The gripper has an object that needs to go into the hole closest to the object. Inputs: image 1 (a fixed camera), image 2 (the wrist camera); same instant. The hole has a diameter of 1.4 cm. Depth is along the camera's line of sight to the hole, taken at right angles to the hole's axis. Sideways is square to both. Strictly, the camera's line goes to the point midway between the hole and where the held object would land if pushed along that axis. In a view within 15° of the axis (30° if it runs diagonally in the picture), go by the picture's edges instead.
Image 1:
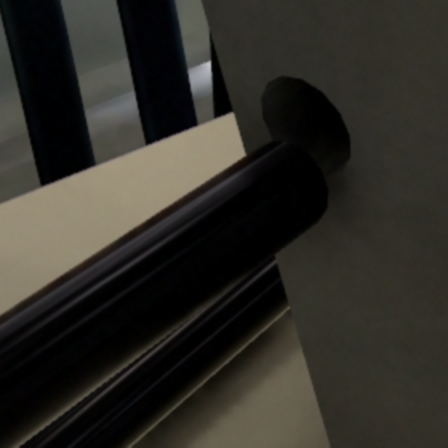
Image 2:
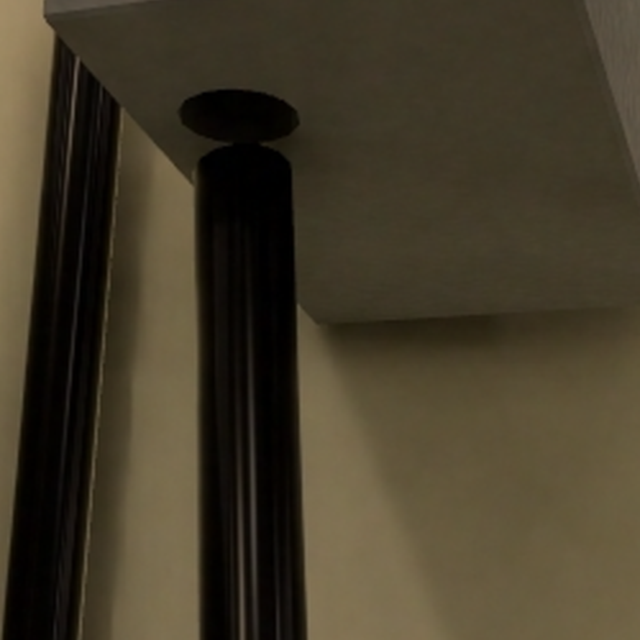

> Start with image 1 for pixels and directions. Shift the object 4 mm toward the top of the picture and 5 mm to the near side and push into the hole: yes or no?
No. Swing the object's rear end 3° toward the bottom of the picture and 12° to the far side, pivoting on its leading end. Then make that move, and guide it straight in.
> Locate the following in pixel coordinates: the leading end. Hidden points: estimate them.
[288, 184]
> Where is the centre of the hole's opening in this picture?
[305, 126]
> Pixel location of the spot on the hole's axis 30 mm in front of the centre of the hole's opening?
[133, 259]
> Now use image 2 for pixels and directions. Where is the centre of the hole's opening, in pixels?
[238, 117]
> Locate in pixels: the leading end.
[242, 173]
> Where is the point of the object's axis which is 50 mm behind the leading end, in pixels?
[252, 570]
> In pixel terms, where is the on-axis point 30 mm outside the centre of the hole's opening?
[222, 372]
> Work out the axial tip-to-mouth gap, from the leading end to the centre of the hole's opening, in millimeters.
4 mm
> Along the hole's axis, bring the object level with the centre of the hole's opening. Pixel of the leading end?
[244, 142]
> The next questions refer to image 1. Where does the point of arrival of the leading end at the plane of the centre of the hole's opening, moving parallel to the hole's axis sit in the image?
[307, 168]
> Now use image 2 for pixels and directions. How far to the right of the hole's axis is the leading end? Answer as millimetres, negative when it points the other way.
1
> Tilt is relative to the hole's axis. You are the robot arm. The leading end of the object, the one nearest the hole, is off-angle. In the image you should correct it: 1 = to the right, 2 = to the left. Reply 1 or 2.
1
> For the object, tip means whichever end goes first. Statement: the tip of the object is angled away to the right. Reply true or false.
false
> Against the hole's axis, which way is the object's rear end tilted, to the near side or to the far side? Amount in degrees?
near side, 12°
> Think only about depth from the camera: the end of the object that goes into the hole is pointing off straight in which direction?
Away from the camera
